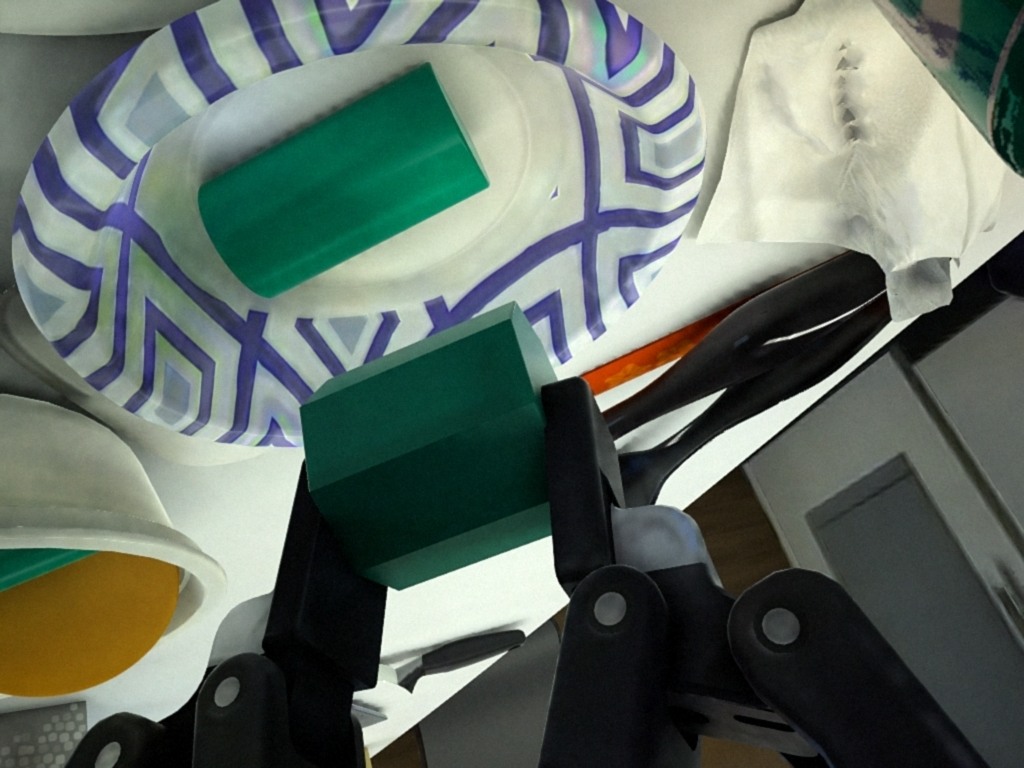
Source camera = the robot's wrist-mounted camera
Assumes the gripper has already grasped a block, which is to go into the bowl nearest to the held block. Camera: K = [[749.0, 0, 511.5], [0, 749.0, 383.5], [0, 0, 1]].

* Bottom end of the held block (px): (435, 360)
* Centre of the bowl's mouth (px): (406, 285)
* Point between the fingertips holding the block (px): (458, 438)
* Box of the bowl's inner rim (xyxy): [93, 44, 664, 422]
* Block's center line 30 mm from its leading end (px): (468, 498)
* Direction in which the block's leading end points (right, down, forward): [-0.25, -0.83, 0.50]
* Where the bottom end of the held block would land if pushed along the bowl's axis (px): (398, 241)
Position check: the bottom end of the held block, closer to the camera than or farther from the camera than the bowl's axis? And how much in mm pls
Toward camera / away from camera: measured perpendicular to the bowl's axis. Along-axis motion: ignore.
Closer, 16.1 mm
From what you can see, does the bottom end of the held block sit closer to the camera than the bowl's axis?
Yes
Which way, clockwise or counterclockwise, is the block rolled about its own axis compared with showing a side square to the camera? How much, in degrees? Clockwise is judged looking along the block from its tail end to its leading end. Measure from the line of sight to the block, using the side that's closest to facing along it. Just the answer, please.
Counterclockwise, 17°
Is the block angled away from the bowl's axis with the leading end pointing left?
No
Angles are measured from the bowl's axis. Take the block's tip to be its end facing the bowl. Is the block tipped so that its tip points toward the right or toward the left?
Its tip points toward the right.
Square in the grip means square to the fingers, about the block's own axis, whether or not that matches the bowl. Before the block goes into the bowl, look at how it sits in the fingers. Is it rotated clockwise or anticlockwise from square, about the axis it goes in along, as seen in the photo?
It's rotated clockwise from square.
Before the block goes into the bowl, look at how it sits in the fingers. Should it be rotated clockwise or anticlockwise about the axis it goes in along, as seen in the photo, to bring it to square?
It should be rotated anticlockwise.
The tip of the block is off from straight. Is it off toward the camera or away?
away
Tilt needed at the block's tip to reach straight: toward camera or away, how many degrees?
Toward, 3°
